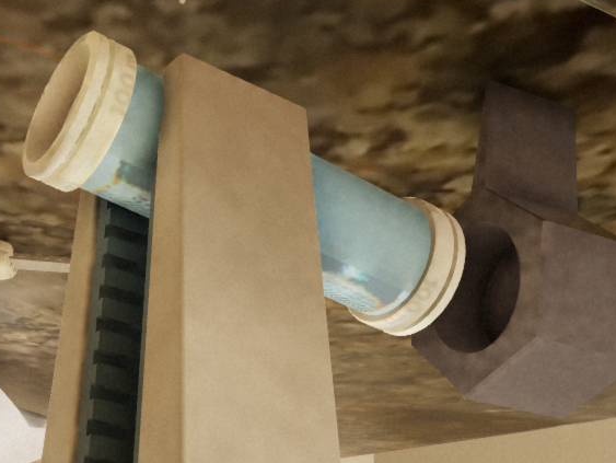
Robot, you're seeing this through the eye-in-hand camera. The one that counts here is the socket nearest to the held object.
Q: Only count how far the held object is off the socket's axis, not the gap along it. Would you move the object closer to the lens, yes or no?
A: No

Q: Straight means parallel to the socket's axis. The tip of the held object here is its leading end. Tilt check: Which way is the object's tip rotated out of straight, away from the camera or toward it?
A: The tip is rotated 4.0° away from the camera.

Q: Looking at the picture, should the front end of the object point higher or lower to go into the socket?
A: higher
